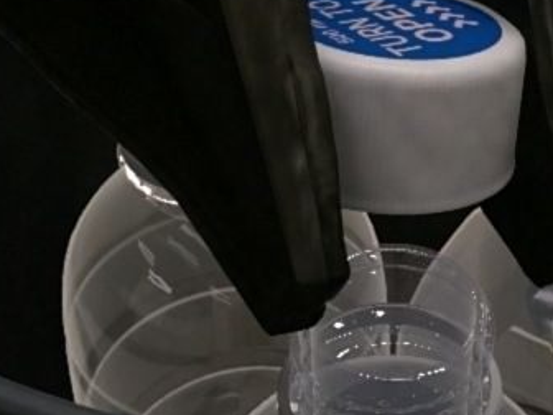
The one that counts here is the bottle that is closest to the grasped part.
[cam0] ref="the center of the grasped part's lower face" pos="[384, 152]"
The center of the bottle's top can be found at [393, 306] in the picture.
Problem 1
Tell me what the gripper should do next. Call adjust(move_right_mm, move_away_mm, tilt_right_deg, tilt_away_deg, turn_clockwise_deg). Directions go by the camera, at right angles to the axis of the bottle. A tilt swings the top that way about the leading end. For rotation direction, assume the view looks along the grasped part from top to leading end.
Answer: adjust(1.5, -1.9, -3, -14, 0)
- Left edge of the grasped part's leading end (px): [251, 143]
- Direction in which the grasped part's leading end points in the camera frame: [-0.11, 0.90, 0.43]
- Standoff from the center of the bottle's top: 24.3 mm
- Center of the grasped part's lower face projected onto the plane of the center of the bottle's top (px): [382, 296]
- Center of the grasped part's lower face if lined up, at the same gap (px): [396, 162]
